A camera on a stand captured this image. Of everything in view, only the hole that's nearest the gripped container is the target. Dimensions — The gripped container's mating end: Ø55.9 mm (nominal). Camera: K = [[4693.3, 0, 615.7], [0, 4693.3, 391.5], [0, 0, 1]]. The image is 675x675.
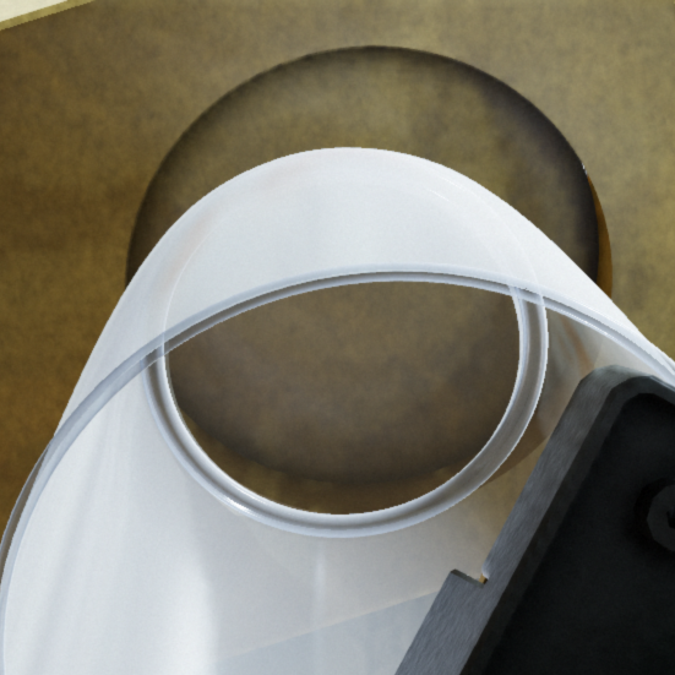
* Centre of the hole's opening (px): [370, 284]
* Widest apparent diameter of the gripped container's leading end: 413 px
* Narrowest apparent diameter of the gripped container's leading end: 387 px
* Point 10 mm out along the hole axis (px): [377, 307]
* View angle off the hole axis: 16°
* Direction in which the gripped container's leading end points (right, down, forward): [-0.11, -0.33, 0.94]
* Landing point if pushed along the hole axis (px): [341, 335]
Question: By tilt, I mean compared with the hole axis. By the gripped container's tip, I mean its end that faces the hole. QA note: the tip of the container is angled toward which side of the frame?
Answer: Right
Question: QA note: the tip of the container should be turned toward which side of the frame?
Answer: Left
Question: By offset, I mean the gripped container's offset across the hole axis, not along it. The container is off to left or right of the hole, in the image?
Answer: Left
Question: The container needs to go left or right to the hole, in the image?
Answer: Right
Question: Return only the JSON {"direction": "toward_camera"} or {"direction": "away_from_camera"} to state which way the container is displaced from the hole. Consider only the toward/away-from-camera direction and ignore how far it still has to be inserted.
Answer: {"direction": "away_from_camera"}
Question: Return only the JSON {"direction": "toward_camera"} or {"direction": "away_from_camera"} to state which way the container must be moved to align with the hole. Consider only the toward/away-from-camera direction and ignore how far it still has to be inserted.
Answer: {"direction": "toward_camera"}
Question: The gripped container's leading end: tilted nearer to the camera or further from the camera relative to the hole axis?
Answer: Nearer
